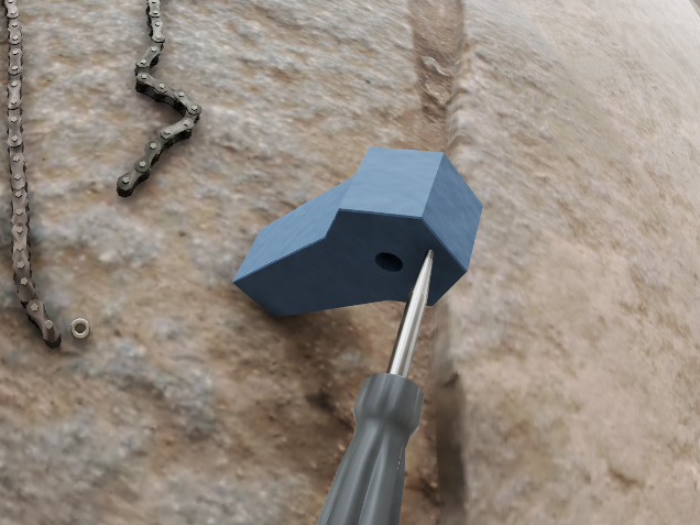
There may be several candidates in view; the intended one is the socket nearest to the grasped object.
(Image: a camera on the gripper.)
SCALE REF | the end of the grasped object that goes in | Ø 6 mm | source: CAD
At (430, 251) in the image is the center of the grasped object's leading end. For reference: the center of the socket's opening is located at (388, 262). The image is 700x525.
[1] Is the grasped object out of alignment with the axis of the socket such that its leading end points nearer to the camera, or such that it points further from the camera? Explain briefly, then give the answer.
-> Leading end at (430, 251)
50 mm back along its center line: (396, 381)
If it were straight, that would be at (389, 388)
The difference has a component of 8.2 px nearer to the camera
At about 1.46 px/mm, that's 8.2 / 1.46 = 5.6 mm
Its rear end leans asin(5.6 / 50) = 6° that way, so its leading end points further from the camera
=> further
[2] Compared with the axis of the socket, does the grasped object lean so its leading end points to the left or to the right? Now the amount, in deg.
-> 1° left
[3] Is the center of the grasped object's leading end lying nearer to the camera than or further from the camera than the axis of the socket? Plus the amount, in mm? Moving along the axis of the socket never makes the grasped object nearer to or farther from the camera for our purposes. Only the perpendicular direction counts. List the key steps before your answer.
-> Leading end at (430, 251), socket at (388, 262)
Gap along the axis ≈ 1.4 mm
Pushed straight in, it lands at (431, 248)
Its miss has a component of 26.4 px nearer to the camera
Scale that way ≈ 1.79 px/mm
Offset = 26.4 / 1.79 = 14.7 mm
=> 14.7 mm nearer
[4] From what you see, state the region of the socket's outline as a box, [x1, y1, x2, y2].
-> [375, 252, 402, 271]
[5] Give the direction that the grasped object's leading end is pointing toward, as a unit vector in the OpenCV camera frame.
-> [0.16, -0.71, 0.68]
